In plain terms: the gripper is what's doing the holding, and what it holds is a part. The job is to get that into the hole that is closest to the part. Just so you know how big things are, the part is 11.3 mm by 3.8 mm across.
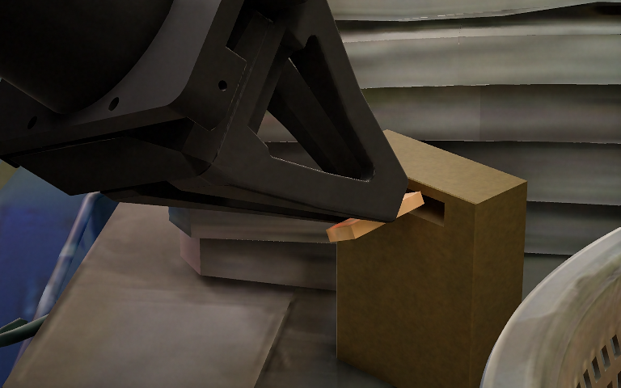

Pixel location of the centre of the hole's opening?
(424, 207)
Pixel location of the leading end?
(409, 199)
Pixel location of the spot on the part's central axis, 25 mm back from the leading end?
(348, 230)
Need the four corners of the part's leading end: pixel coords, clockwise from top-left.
(394, 195), (420, 191), (424, 203), (398, 207)
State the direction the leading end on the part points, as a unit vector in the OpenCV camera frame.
[0.72, -0.34, 0.61]
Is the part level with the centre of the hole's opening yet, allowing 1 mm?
No
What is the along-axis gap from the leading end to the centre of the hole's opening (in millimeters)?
3.0 mm
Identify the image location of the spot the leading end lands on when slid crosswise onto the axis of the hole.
(417, 210)
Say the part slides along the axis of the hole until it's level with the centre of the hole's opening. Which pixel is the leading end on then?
(416, 196)
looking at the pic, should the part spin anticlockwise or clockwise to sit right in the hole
clockwise
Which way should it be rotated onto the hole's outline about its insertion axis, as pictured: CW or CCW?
CW
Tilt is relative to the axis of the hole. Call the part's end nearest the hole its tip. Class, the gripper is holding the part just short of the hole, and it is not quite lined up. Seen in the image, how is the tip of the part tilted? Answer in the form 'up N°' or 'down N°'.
up 2°
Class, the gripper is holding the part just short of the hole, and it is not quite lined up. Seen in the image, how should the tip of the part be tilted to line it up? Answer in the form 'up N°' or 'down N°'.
down 2°
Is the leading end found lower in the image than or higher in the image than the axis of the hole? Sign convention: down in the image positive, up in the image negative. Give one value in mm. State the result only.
-3.9
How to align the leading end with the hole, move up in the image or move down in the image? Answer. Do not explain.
Down
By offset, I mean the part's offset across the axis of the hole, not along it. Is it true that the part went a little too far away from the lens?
Yes
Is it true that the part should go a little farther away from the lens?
No
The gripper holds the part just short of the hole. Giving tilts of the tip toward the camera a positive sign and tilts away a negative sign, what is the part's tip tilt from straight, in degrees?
+3°
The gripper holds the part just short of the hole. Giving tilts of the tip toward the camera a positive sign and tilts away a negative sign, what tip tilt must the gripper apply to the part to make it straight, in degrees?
-3°
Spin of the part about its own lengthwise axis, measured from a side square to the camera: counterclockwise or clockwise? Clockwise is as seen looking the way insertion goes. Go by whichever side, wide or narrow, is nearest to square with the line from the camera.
Clockwise
